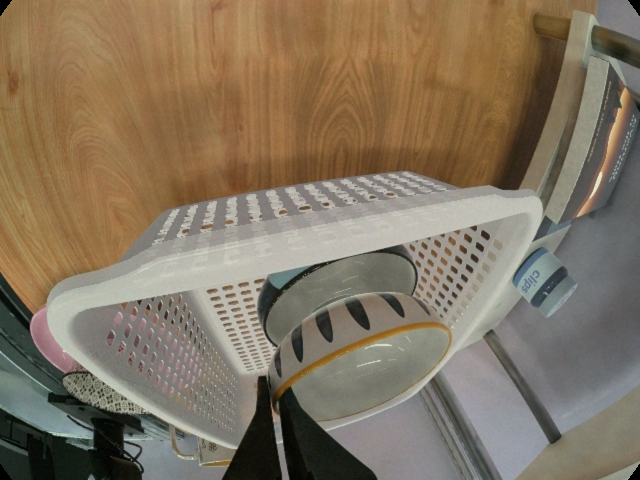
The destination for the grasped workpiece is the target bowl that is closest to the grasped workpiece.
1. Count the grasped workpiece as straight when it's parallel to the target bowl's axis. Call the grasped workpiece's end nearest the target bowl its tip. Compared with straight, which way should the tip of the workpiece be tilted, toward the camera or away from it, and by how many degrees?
Toward the camera, 4°
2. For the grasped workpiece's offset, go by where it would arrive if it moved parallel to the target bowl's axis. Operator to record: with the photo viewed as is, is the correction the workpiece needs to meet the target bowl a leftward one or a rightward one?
Rightward
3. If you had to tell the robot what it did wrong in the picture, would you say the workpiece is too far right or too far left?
I'd say it's too far left.
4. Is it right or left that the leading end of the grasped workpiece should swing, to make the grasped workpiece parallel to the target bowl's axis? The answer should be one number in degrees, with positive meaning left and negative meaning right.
0
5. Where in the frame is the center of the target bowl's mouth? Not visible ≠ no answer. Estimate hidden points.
(346, 312)
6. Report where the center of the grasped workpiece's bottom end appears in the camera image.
(339, 319)
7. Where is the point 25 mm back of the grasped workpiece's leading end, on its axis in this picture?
(352, 349)
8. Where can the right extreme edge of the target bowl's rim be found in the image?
(415, 278)
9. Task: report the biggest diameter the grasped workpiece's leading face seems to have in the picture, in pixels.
75
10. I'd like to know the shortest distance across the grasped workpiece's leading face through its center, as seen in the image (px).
41
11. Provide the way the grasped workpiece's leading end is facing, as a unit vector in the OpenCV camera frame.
[-0.28, -0.56, 0.78]
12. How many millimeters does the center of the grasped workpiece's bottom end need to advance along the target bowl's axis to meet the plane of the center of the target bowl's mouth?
3.2 mm
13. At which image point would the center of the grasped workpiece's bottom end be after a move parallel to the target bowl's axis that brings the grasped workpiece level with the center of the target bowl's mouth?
(337, 316)
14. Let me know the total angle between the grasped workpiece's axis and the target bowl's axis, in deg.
4
